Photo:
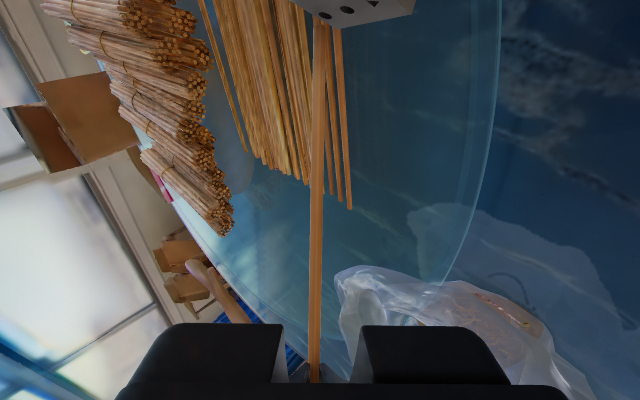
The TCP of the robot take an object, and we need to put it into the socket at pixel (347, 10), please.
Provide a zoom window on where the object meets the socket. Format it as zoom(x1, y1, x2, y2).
zoom(290, 0, 390, 100)
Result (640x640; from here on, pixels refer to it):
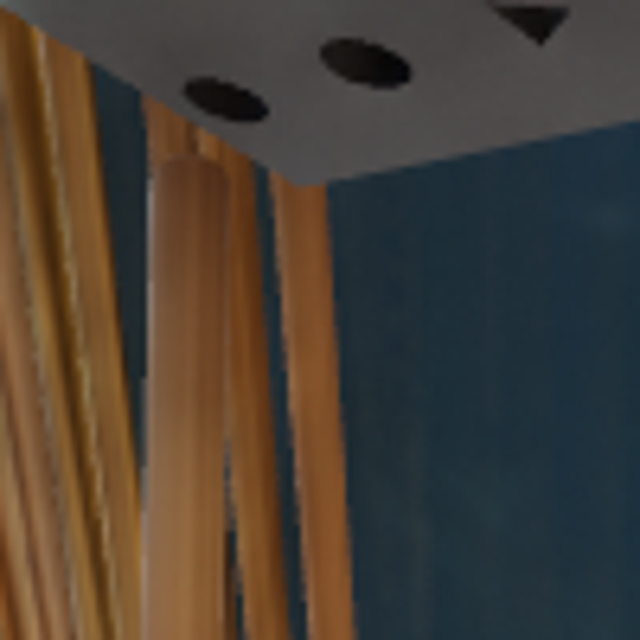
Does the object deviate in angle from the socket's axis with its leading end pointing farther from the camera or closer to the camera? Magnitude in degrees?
19 deg farther
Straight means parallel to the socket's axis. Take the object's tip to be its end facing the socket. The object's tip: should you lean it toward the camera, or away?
toward
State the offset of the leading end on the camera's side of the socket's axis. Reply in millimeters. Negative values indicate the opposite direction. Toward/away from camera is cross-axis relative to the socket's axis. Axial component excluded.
-10
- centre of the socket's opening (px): x=365, y=64
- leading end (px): x=190, y=179
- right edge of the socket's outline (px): x=412, y=77
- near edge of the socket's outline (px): x=372, y=42
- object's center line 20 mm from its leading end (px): x=186, y=388
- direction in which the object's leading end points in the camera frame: [0.02, -0.99, 0.14]
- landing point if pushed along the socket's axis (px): x=214, y=73
